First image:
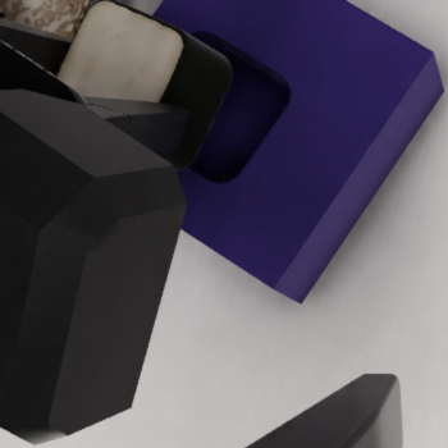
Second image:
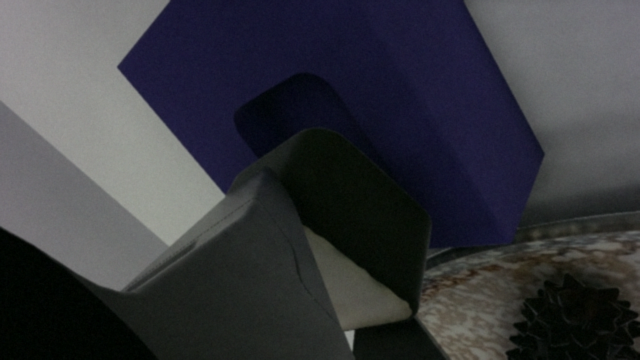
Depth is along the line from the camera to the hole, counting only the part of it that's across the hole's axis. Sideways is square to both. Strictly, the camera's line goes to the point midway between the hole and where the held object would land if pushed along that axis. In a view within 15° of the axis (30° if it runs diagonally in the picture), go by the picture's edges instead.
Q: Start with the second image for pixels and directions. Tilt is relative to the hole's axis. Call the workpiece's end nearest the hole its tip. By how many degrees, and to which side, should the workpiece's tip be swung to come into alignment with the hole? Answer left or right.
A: 14.3 degrees, right
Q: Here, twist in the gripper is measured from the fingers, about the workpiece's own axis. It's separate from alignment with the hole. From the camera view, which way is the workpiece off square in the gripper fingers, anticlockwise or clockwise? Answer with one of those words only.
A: anticlockwise
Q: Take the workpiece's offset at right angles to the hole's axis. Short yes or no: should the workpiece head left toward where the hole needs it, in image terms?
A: Yes
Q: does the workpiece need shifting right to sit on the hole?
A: no
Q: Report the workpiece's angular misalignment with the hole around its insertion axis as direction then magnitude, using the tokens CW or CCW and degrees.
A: CCW 5.3
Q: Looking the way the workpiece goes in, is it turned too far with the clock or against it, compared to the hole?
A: Against it
